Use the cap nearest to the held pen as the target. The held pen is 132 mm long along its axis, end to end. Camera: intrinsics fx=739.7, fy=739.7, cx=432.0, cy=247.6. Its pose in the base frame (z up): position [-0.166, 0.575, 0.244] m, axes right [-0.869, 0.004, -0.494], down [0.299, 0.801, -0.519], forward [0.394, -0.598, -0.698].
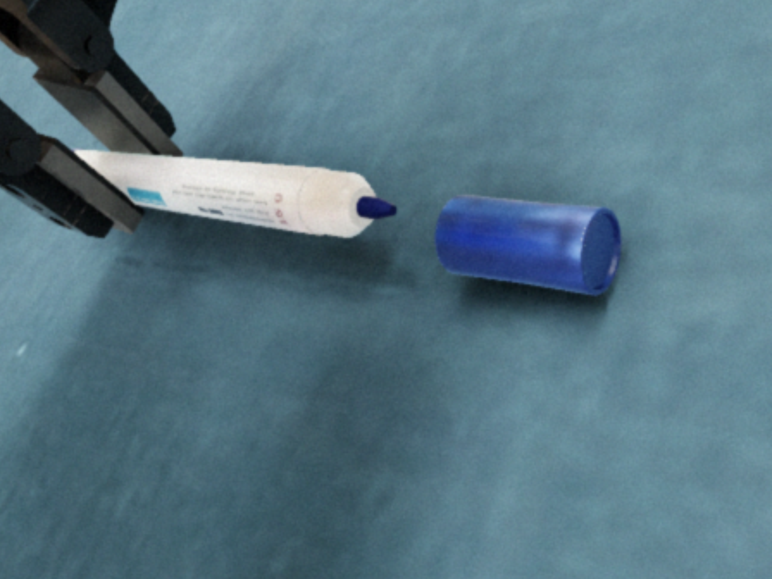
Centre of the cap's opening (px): (459, 234)
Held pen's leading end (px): (393, 210)
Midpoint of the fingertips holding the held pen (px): (120, 174)
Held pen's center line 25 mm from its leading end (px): (307, 200)
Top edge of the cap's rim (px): (463, 198)
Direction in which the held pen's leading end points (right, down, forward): [0.77, 0.12, -0.63]
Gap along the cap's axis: 11.3 mm
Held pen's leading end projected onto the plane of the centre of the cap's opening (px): (438, 215)
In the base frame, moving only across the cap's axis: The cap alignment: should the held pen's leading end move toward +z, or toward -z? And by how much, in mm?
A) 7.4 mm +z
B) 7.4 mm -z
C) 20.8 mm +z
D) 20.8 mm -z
B
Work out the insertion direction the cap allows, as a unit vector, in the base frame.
[-0.88, 0.47, 0.00]
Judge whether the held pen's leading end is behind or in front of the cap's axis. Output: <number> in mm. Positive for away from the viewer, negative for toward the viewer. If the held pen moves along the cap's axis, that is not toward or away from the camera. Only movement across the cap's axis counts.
-6.7
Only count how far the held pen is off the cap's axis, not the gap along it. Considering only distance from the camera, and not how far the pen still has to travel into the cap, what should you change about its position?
Move it farther from the camera
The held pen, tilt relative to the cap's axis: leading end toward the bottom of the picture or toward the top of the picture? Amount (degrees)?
1 deg down
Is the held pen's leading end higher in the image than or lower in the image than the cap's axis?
Higher
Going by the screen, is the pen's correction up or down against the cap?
The correction is down on the screen.
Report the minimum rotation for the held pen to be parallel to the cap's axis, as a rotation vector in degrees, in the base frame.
[0, 0, 1]
